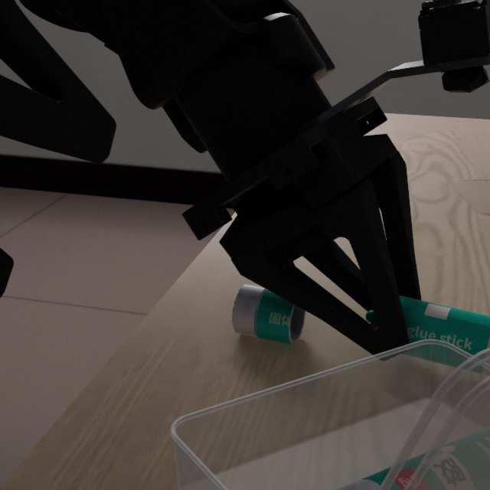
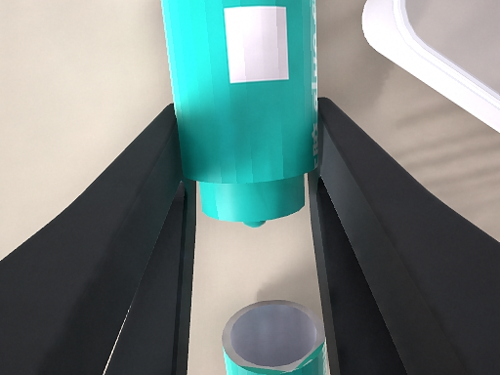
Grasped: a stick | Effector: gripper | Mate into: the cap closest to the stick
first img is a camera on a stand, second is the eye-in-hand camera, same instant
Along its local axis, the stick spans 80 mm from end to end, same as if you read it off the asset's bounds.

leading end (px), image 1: [365, 315]
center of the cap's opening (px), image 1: [297, 319]
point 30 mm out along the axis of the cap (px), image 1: [359, 330]
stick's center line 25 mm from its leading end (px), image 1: [420, 328]
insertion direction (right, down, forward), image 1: [-0.93, -0.14, 0.35]
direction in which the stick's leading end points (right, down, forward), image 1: [-0.91, -0.19, 0.36]
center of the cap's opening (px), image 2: [272, 331]
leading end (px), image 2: [254, 226]
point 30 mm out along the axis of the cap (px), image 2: [262, 219]
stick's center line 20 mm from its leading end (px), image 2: [247, 123]
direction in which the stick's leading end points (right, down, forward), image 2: [0.07, 0.96, 0.27]
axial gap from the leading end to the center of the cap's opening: 32 mm
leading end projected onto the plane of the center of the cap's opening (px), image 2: [268, 355]
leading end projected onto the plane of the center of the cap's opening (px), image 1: [299, 303]

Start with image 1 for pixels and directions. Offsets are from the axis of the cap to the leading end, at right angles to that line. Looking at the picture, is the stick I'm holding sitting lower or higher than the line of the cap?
higher

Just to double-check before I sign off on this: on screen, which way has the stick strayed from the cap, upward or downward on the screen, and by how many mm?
Upward, 7 mm

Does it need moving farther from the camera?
Yes.

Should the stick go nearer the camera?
No

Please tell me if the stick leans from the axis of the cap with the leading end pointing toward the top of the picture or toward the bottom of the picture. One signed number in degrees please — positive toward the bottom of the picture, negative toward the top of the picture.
-3

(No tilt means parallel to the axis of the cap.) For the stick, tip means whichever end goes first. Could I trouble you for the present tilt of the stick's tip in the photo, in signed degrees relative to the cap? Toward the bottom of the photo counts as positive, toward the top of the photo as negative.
-3°

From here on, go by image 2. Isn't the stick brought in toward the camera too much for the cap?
Yes

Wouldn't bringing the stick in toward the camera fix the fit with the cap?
No
